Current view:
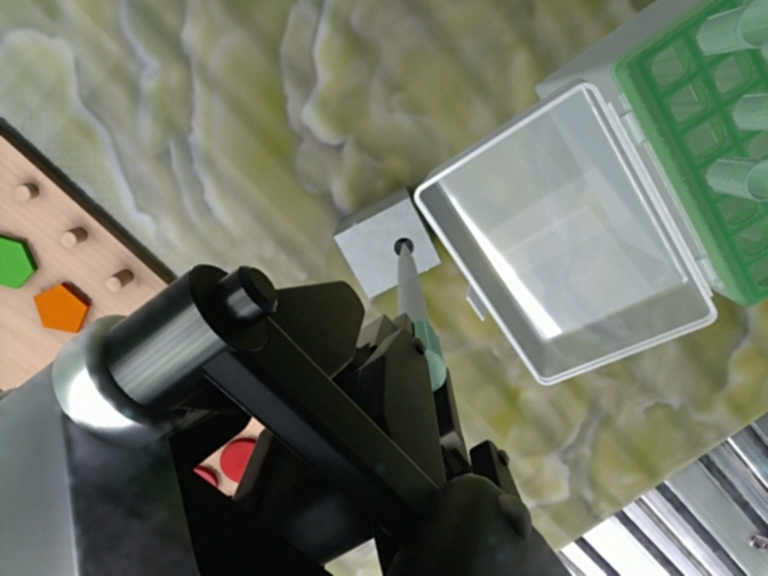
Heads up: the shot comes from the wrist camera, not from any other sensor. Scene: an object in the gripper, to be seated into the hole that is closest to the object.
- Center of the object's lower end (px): (404, 245)
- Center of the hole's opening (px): (404, 247)
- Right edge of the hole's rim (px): (414, 247)
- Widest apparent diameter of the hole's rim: 20 px
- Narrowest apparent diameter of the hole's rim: 20 px
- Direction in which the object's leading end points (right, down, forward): [0.01, -0.32, 0.95]

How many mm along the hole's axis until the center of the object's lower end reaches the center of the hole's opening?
Can't tell exactly when looking along the axis: probably 0 to 29 mm. A look from the side would help.
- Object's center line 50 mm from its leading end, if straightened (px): (408, 269)
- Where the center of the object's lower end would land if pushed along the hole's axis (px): (403, 242)
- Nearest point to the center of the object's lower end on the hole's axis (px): (404, 250)

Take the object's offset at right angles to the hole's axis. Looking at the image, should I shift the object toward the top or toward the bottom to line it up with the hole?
Shift it toward the bottom of the image.

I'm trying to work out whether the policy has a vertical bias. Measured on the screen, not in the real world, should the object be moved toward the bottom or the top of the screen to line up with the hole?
Bottom

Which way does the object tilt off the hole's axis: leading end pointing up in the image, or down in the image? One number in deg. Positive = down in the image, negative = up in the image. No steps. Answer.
-1

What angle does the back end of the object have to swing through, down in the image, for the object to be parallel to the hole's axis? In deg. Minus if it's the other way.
-1

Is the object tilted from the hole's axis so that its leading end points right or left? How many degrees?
Right, 1°

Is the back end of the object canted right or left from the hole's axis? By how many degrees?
Left, 1°
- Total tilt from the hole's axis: 1°
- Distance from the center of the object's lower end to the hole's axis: 2.7 mm
